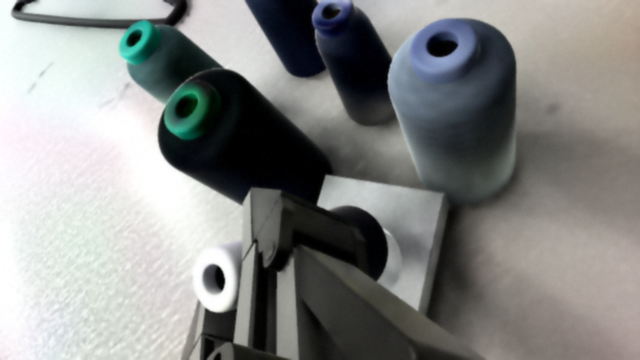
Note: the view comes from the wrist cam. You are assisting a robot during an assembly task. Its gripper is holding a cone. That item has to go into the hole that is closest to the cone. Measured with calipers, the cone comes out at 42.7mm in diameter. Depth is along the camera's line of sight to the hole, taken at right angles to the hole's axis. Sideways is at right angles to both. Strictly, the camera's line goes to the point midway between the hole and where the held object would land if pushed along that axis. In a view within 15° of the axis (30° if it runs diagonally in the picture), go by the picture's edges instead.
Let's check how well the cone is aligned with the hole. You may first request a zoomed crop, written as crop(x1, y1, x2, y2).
crop(120, 40, 440, 360)
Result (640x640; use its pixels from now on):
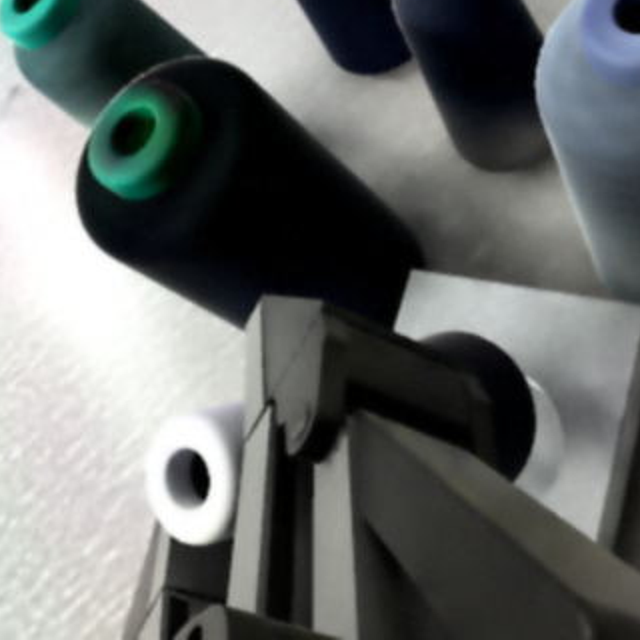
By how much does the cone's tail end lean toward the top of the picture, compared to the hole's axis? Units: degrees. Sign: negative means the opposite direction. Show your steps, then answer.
Leading end at (459,415)
50 mm back along its center line: (344,442)
If it were straight, that would be at (375,367)
The difference has a component of 80.8 px toward the bottom of the picture
At about 5.17 px/mm, that's 80.8 / 5.17 = 15.6 mm
Its tail end leans asin(15.6 / 50) = 18° that way, so its leading end points toward the top of the picture
Final answer: -18
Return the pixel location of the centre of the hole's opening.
(484,442)
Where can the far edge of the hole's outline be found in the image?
(421,407)
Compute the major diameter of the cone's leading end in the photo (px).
170
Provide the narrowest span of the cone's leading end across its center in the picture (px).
148
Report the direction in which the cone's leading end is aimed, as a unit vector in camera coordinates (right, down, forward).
[0.52, 0.05, 0.86]
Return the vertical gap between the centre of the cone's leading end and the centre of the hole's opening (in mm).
24.2
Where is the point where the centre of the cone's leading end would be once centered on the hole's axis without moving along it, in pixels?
(455,427)
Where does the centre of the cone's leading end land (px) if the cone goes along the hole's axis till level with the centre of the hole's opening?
(487,431)
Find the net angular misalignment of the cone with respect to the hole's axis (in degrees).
18
